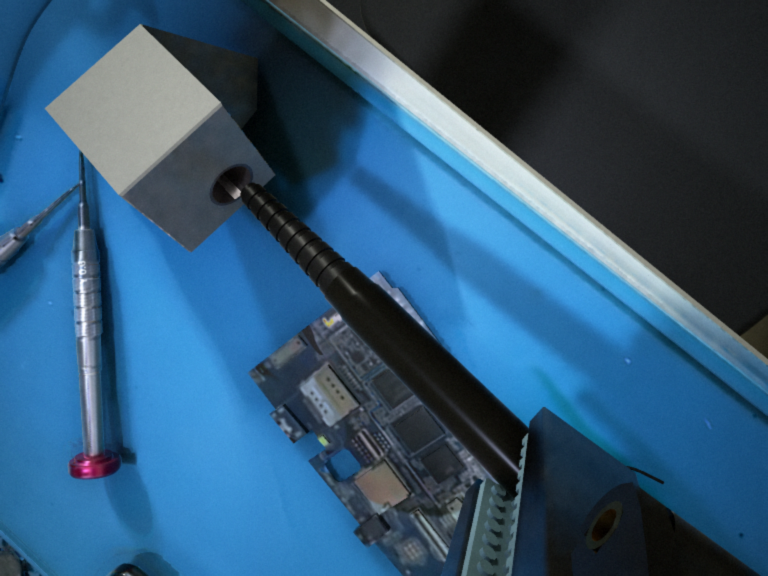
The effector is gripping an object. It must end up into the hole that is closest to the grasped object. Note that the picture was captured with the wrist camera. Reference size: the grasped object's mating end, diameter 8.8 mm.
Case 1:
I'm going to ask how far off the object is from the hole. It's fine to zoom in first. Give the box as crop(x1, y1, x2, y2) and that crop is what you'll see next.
crop(160, 130, 320, 290)
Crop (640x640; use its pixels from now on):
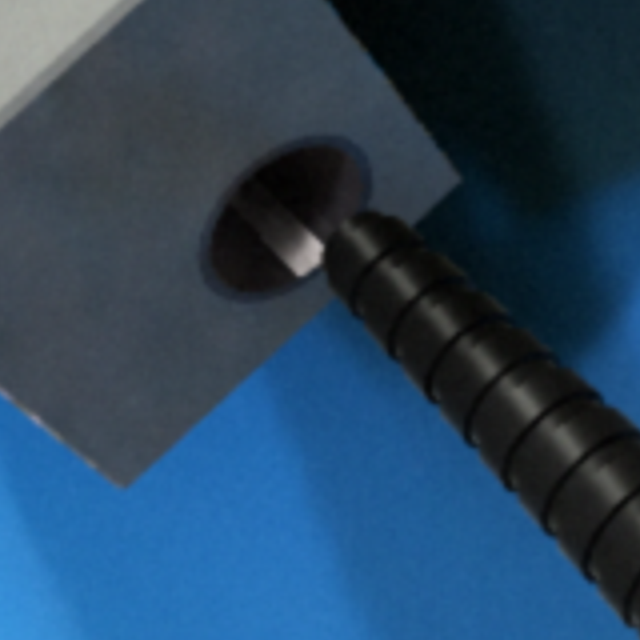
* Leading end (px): (352, 240)
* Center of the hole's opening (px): (286, 219)
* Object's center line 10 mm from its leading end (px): (451, 339)
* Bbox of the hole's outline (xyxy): [209, 145, 361, 292]
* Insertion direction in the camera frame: [-0.65, -0.65, 0.39]
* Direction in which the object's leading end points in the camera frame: [-0.68, -0.66, 0.33]
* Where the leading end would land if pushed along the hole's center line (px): (327, 215)
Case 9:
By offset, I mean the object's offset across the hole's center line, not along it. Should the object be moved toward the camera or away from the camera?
toward the camera
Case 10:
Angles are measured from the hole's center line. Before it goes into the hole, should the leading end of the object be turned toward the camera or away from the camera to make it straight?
away
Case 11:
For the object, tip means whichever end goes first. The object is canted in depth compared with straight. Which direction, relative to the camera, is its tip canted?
Toward the camera
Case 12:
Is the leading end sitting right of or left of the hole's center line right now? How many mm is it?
2.0 mm right
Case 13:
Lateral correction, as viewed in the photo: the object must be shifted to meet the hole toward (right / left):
Left
